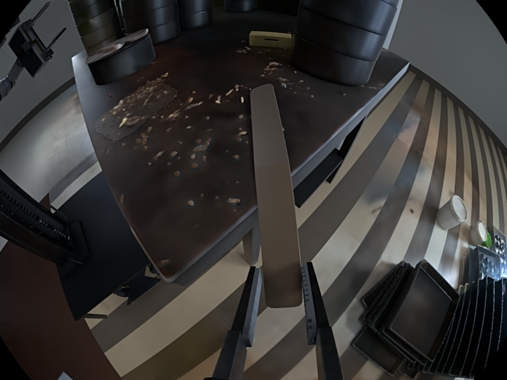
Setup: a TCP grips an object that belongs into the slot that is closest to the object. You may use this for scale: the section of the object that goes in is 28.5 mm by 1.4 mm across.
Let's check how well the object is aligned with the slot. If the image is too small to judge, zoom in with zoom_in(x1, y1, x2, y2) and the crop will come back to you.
zoom_in(170, 30, 330, 190)
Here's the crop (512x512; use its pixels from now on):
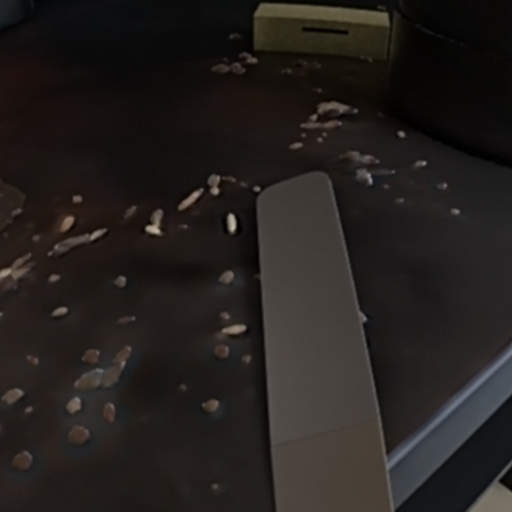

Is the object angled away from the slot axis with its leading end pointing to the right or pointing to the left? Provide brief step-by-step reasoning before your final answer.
Leading end at x=291, y=179
50 mm back along its center line: x=303, y=266
If it were straight, that would be at x=277, y=254
The difference has a component of 28.2 px to the right
At about 3.17 px/mm, that's 28.2 / 3.17 = 8.9 mm
Its rear end leans asin(8.9 / 50) = 10° that way, so its leading end points to the left
Answer: Left

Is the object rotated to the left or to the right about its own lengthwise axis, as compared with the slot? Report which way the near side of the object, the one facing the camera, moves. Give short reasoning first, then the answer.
Across its leading end, its midline runs from x=263, y=189 to x=319, y=170
Matched to the slot, that would run from x=261, y=180 to x=321, y=179
So it's rolled about 23° to the left
Answer: Left

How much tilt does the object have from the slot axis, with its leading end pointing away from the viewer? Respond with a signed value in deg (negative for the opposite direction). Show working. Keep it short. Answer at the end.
Leading end at x=291, y=179
50 mm back along its center line: x=303, y=266
If it were straight, that would be at x=277, y=254
The difference has a component of 9.0 px away from the viewer
At about 2.5 px/mm, that's 9.0 / 2.5 = 3.6 mm
Its rear end leans asin(3.6 / 50) = 4° that way, so its leading end points toward the viewer
Answer: -4

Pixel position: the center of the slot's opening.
x=325, y=30

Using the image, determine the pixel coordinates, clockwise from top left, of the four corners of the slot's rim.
x=302, y=26, x=348, y=30, x=348, y=35, x=302, y=31

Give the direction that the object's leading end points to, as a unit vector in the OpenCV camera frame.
[-0.05, -0.90, 0.44]

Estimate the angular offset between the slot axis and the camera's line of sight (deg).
16°

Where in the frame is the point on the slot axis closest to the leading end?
x=298, y=185

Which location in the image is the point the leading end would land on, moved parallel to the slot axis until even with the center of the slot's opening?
x=321, y=27
